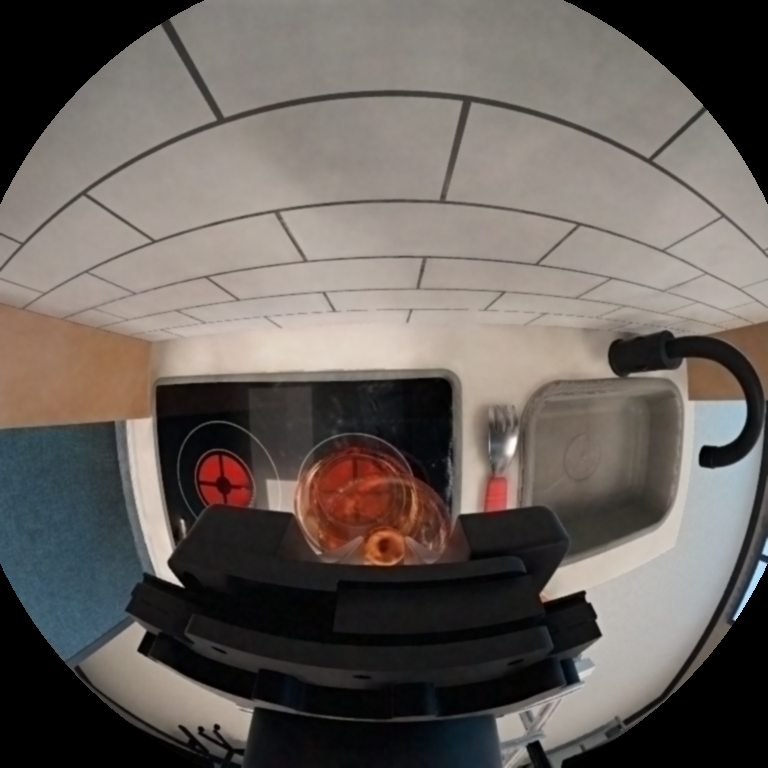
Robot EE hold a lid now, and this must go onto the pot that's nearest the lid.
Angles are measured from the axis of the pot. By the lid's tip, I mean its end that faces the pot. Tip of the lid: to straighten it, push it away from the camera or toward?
Toward

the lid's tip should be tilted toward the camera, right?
yes

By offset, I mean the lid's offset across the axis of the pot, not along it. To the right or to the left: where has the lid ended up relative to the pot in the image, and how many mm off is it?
To the right, 19.5 mm

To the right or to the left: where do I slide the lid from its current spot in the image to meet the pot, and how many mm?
To the left, 19.5 mm

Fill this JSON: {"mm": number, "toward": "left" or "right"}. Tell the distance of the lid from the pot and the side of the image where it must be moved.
{"mm": 19.5, "toward": "left"}

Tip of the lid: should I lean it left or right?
Left.

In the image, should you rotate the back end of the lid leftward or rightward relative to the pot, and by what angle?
Rightward, 2°

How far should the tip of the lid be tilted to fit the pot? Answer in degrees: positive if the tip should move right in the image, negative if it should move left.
-2°

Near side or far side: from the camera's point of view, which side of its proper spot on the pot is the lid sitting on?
Far side
